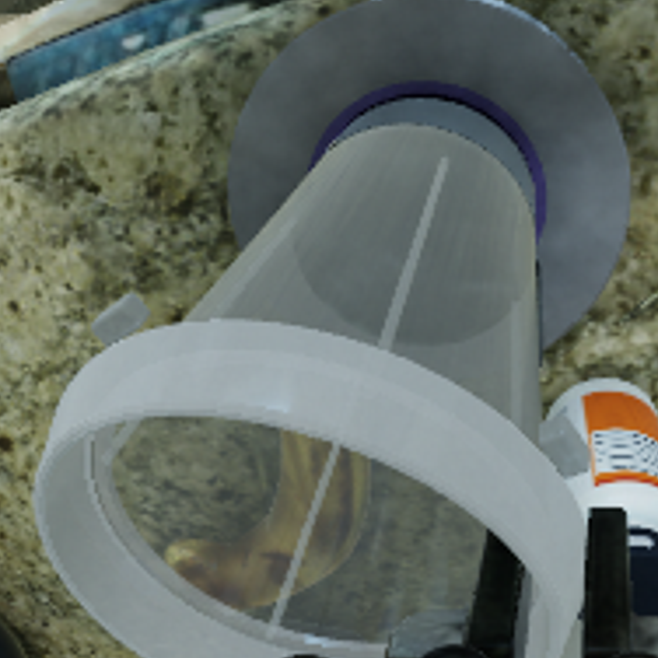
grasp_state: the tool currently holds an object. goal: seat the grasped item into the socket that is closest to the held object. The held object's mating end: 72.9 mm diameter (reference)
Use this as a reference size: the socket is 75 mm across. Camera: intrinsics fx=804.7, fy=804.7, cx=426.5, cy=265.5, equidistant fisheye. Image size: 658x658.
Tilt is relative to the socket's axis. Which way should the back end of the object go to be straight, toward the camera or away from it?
Toward the camera, by 10°.
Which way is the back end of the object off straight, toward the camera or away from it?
Away from the camera, by 10°.
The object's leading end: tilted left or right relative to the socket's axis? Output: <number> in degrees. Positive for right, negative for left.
+1
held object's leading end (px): [427, 197]
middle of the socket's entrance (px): [424, 201]
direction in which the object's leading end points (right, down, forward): [0.16, -0.52, 0.84]
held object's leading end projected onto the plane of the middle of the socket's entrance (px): [429, 190]
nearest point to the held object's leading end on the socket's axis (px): [422, 209]
